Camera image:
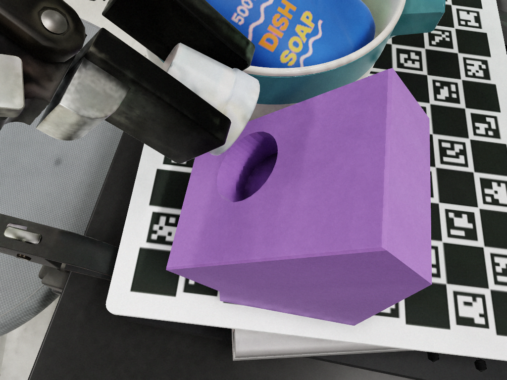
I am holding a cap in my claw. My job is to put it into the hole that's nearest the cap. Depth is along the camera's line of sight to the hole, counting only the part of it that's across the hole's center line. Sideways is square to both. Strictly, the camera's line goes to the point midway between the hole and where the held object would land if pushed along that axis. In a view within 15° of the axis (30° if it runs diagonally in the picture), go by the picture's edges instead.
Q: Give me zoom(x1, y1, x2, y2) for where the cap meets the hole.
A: zoom(210, 30, 460, 280)
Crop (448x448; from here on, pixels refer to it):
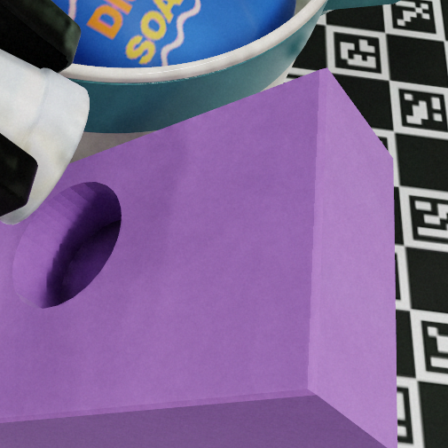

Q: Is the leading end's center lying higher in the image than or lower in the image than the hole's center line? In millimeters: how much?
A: 10.1 mm higher

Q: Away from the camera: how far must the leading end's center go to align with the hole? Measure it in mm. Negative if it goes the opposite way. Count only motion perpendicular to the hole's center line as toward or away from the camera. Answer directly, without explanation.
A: +11.3

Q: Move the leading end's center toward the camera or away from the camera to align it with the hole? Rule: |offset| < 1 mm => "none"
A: Away

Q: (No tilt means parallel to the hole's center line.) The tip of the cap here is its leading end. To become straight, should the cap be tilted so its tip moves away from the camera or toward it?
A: It should be tilted so its tip moves away from the camera.

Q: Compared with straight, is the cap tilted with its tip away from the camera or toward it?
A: It's tilted with its tip toward the camera.

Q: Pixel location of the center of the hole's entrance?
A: [64, 243]

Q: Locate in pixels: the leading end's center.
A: [46, 157]

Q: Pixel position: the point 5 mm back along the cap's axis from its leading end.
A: [20, 141]

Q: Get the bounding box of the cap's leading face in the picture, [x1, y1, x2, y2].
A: [4, 89, 92, 226]

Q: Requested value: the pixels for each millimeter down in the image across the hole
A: 5.2

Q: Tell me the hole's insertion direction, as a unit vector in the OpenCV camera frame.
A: [0.65, 0.43, 0.63]

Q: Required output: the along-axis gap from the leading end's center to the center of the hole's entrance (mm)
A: 21.4

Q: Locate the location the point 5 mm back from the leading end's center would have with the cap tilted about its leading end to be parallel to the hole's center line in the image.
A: [24, 140]

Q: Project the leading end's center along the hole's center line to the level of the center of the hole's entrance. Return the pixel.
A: [126, 221]
